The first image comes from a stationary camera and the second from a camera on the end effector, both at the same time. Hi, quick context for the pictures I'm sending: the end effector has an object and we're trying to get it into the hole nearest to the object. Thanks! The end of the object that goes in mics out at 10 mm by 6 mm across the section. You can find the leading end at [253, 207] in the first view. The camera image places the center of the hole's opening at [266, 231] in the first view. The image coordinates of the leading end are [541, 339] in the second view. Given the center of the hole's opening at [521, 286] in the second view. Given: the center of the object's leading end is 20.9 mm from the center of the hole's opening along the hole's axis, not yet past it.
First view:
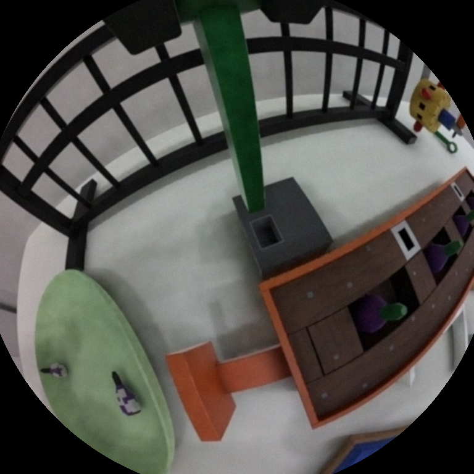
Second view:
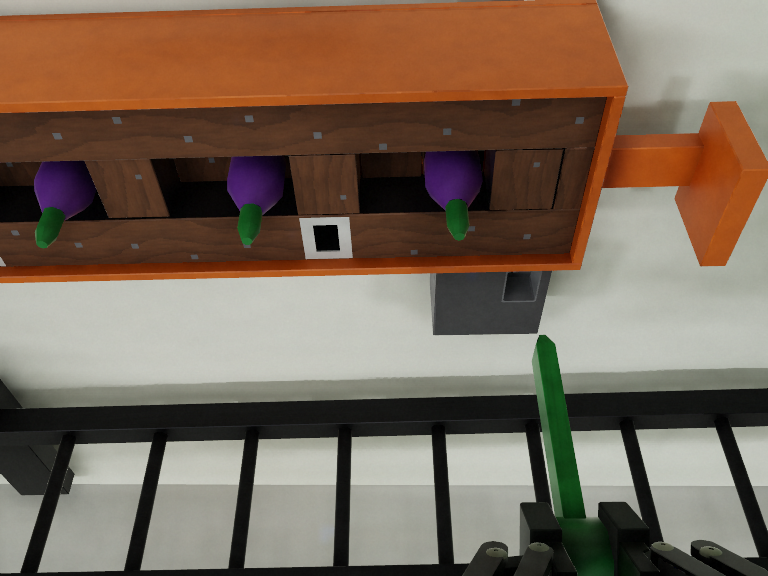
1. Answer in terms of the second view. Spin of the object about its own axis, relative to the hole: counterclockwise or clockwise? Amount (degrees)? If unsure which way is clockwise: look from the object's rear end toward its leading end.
0.3 deg clockwise
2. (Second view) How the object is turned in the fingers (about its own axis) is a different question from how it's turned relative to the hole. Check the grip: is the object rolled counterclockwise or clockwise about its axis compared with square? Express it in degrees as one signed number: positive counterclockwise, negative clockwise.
-0.1
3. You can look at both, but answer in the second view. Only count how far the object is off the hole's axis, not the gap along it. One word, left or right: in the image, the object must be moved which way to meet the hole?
left
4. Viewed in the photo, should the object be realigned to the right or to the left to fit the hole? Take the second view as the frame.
Left
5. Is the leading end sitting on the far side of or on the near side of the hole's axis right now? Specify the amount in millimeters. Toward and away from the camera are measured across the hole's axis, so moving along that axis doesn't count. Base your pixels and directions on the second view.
2.3 mm to the far side
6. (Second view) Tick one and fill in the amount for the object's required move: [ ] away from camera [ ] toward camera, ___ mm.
Toward camera, 2.3 mm
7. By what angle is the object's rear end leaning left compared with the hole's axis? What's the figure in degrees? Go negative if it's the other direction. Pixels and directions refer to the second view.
0.6
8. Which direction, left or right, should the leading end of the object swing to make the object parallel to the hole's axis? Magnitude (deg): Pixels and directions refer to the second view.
0.6 deg left
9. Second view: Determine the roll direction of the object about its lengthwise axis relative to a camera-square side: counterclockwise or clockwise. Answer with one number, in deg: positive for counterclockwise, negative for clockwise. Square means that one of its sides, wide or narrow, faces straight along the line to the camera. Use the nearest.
-13.8
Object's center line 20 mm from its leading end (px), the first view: [247, 168]
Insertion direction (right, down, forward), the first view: [0.18, 0.41, 0.90]
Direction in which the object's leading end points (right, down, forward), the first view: [0.17, 0.42, 0.89]
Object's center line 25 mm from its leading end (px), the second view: [552, 408]
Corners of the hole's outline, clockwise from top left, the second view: [507, 272], [540, 271], [534, 300], [503, 301]
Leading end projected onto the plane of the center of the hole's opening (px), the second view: [532, 289]
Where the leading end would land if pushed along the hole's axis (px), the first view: [257, 231]
